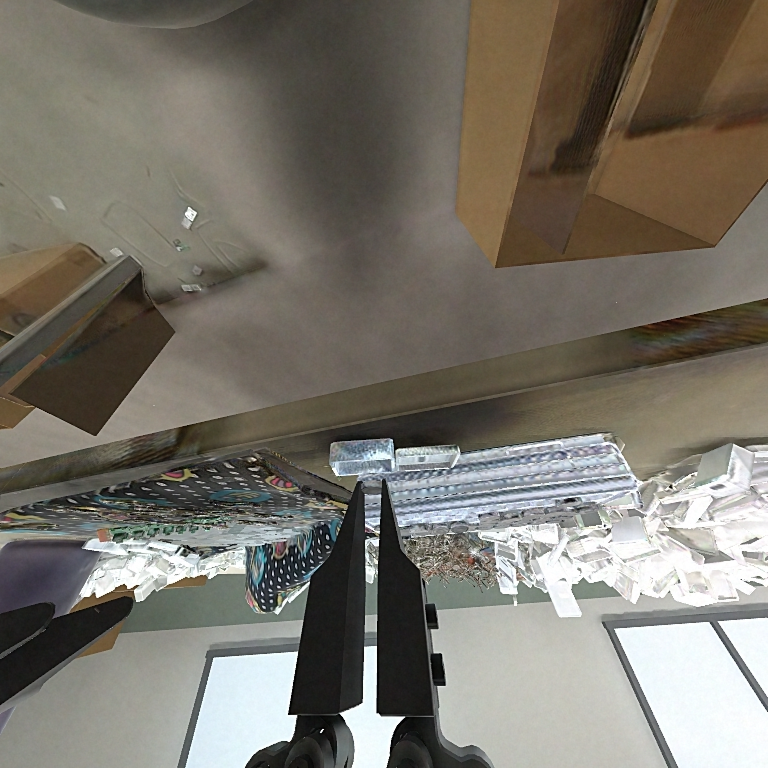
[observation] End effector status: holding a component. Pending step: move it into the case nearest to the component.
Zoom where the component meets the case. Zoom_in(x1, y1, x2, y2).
zoom_in(290, 410, 440, 560)
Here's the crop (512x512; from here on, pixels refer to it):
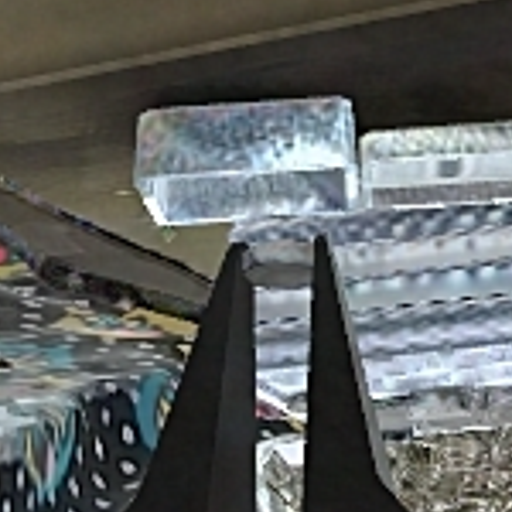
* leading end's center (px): (285,250)
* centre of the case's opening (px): (251,196)
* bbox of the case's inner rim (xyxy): [143, 166, 347, 222]
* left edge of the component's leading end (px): (240,252)
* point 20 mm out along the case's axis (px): (252,371)
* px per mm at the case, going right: 7.8
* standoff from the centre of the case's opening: 6 mm
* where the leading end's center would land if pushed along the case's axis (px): (284,205)
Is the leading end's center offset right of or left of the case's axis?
right
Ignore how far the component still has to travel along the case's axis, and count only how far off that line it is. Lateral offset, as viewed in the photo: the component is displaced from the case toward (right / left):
Right
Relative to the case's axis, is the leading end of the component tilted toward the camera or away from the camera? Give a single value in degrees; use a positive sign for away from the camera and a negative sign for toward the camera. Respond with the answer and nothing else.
+2
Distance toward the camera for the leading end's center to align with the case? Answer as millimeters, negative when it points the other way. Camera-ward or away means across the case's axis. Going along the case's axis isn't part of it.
+4
